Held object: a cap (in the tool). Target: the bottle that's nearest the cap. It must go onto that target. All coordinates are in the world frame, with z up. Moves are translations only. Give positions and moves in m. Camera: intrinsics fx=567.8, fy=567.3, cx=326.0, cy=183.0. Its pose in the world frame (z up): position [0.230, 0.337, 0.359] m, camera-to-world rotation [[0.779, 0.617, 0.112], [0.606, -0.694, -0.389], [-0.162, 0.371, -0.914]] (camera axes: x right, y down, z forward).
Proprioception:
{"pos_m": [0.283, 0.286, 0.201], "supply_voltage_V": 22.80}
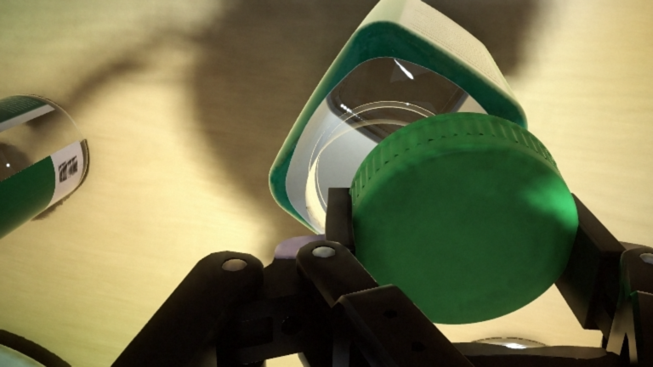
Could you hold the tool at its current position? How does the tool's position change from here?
[0.000, 0.000, 0.000]
